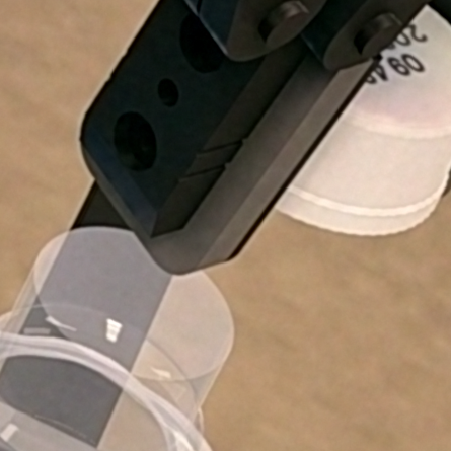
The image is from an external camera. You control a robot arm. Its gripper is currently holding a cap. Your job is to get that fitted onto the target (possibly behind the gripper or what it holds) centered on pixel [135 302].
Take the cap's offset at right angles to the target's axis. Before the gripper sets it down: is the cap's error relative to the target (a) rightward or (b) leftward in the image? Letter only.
a
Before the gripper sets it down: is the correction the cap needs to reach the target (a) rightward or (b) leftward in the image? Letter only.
b
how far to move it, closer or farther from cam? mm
closer, 5 mm
